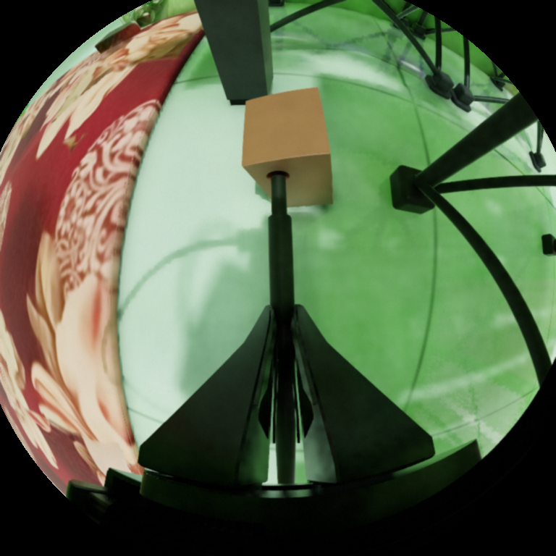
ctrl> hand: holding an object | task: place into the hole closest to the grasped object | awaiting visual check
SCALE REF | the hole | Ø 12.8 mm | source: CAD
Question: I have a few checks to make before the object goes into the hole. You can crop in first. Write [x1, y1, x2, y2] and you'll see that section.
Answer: [230, 150, 330, 250]
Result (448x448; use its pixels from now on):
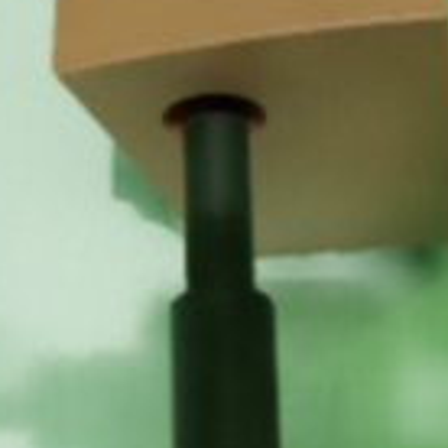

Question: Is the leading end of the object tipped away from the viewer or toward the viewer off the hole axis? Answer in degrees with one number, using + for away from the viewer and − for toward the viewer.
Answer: 2

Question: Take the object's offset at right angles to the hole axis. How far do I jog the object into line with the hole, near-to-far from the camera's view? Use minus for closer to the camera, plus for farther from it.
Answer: +5 mm

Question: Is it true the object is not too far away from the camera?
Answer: Yes

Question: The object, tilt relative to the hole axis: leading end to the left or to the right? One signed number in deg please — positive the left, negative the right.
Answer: 0

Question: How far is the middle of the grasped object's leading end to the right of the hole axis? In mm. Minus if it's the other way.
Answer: 0
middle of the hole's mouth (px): [214, 118]
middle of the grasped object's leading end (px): [215, 124]
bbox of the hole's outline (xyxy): [162, 93, 266, 141]
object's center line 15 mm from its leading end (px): [219, 238]
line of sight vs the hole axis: 62 degrees
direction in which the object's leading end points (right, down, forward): [-0.03, -1.00, 0.04]
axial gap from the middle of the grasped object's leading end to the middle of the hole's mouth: 4 mm
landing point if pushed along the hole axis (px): [214, 97]
